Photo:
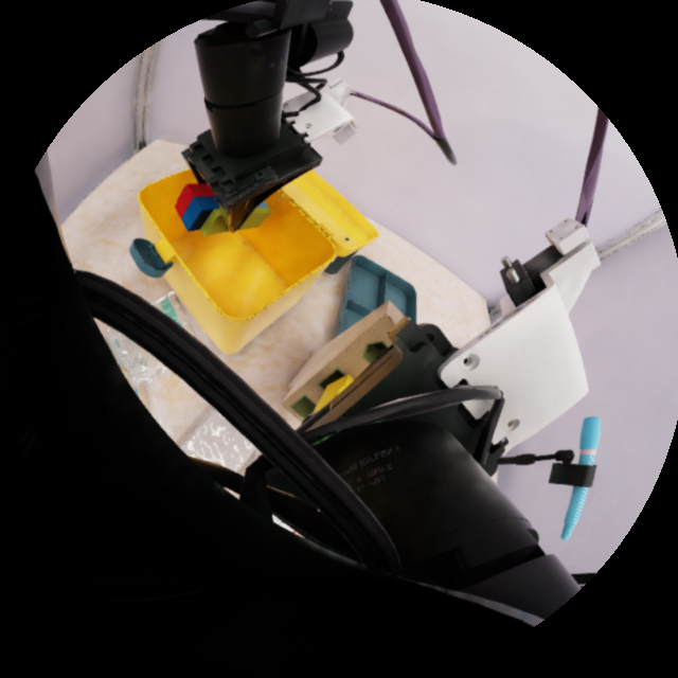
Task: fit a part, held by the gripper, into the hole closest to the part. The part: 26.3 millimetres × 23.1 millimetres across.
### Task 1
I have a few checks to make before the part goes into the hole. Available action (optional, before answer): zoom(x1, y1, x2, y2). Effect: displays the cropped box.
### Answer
zoom(270, 330, 380, 440)
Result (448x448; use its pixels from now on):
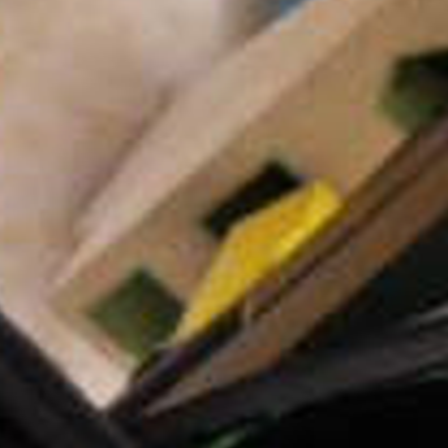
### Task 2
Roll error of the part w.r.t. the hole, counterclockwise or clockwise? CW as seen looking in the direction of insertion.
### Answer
clockwise
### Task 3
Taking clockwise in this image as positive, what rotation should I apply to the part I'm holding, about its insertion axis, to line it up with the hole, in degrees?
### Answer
-9°
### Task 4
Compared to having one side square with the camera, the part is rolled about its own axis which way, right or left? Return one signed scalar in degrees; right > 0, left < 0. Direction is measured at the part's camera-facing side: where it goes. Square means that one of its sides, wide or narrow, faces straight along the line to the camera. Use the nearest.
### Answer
35
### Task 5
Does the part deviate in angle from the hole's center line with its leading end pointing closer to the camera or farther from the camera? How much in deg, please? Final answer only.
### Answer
farther, 1°
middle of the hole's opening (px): (274, 227)
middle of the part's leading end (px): (306, 239)
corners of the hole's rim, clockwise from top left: (199, 221), (275, 159), (352, 231), (273, 287)
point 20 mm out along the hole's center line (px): (248, 281)
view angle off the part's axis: 38°
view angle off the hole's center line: 39°
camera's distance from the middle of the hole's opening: 22.2 cm
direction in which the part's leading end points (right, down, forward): [0.25, -0.40, 0.88]
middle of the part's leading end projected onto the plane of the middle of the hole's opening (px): (306, 238)
